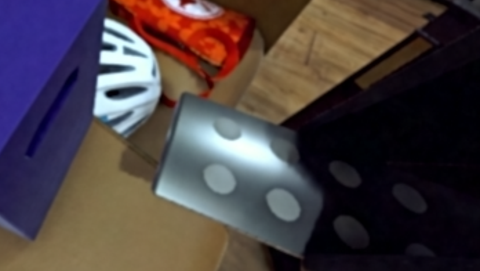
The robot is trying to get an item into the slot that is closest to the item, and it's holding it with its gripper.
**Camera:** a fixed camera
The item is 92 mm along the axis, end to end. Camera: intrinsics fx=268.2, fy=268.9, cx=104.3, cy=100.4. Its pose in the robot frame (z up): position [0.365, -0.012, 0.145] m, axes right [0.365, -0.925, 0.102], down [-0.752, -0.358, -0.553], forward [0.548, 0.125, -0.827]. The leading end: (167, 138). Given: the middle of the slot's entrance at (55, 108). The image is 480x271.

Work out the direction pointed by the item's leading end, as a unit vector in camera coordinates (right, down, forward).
[-0.92, -0.36, 0.14]

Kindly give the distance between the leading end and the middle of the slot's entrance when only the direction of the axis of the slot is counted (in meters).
0.0331 m

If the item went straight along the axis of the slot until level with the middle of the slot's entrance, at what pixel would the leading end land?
(57, 94)

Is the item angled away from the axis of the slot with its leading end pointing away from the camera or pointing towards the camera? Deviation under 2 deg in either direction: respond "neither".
neither

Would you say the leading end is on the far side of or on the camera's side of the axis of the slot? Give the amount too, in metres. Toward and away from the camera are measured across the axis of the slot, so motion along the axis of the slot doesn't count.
Camera's side, 0.0033 m

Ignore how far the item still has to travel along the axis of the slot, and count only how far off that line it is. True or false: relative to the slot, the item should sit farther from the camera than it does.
True

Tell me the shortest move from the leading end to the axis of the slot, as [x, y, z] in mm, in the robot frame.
[-1.9, 0.0, -4.9]

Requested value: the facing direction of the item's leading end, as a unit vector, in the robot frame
[0.01, 1.00, -0.01]

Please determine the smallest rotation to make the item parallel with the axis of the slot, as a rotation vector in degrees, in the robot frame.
[1, 0, 0]

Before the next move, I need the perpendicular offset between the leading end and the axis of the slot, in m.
0.0052 m
